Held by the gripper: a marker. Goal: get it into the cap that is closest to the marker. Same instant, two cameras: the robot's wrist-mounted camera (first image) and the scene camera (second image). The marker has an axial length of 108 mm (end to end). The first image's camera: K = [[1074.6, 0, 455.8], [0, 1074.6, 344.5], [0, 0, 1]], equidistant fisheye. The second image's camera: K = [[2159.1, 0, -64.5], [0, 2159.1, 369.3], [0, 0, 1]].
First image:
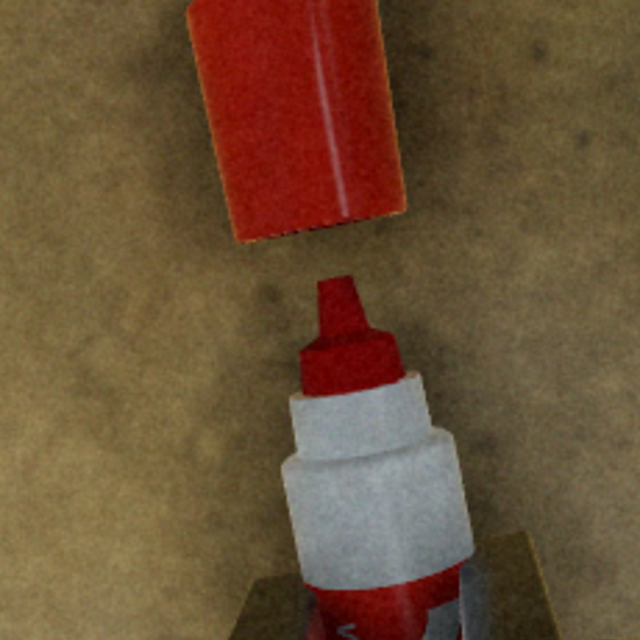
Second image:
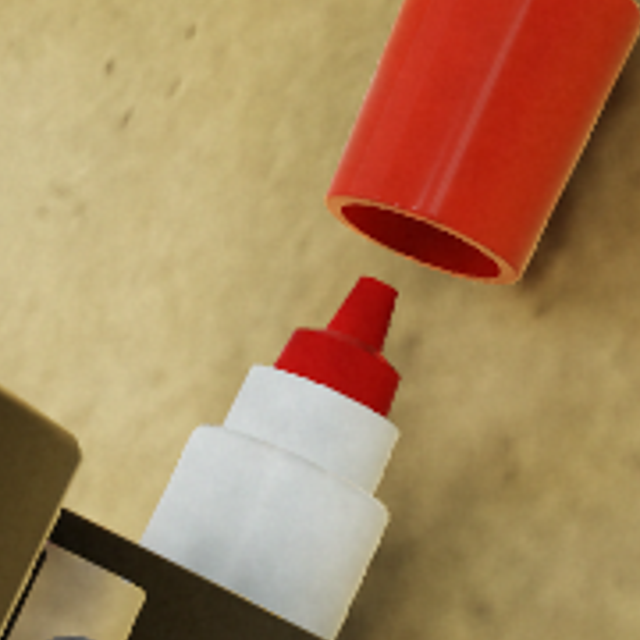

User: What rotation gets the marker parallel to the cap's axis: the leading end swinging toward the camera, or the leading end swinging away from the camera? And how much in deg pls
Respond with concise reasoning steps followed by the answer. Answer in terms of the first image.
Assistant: Leading end at (334, 278)
30 mm back along its center line: (394, 589)
If it were straight, that would be at (397, 587)
The difference has a component of 1.7 px toward the camera
At about 3.3 px/mm, that's 1.7 / 3.3 = 0.5 mm
Its back end leans asin(0.5 / 30) = 1° that way, so its leading end points away from the camera
Answer: Toward, 1°
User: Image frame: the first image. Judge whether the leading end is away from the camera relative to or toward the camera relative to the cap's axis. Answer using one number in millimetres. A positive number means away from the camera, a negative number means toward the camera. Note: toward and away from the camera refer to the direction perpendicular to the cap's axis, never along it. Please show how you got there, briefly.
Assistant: The first image: leading end at (334, 278), cap at (321, 227)
The second image: leading end at (379, 284), cap at (420, 241)
Let g be the gap along the axis, d the offset away from the first image's camera, and s the offset to the right in the first image
s ≈ 0.3 mm
In the first image it looks 4.8 mm out along the axis: 1.0 g + 0.02 d = 4.8
In the second image it looks -1.5 mm across the axis (right is positive): 0.74 d + 0.68 s = -1.5
Solving: g = 4.8 mm, d = -2.3 mm
Answer: -2.3
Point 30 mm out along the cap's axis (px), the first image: (383, 534)
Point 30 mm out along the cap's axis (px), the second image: (267, 589)
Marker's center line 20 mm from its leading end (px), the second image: (271, 516)
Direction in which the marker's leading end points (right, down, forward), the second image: [0.43, -0.90, 0.08]
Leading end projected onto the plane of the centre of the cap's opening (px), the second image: (403, 229)
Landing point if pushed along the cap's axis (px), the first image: (324, 226)
